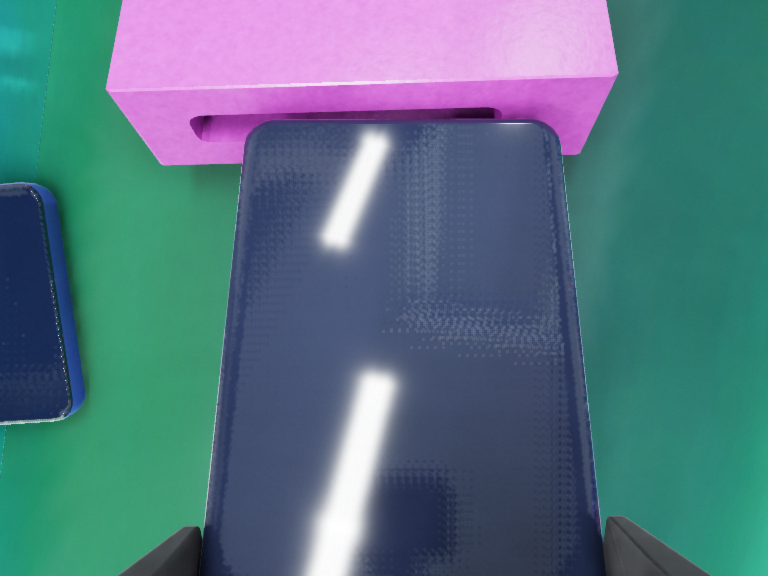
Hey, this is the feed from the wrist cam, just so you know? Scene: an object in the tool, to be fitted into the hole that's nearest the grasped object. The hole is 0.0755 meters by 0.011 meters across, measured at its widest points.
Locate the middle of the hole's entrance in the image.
(345, 125)

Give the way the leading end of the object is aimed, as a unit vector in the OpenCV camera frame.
[0.01, -0.94, 0.34]

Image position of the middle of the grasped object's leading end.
(401, 125)

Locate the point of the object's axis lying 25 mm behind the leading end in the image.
(401, 221)

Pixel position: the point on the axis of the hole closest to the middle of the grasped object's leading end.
(345, 135)

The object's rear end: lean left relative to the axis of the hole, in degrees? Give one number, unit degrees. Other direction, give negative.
1

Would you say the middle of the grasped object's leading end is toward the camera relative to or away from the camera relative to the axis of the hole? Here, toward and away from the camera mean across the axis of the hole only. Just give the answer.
Toward

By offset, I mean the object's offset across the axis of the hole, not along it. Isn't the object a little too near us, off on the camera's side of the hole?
Yes

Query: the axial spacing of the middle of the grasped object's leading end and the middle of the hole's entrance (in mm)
2.8

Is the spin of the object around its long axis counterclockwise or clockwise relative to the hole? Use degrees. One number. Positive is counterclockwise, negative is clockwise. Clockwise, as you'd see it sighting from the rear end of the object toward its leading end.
-1

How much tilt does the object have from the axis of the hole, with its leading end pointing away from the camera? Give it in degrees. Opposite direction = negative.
0

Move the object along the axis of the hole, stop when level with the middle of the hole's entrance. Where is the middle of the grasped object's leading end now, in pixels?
(401, 115)

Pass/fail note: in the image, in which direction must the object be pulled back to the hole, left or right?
Left
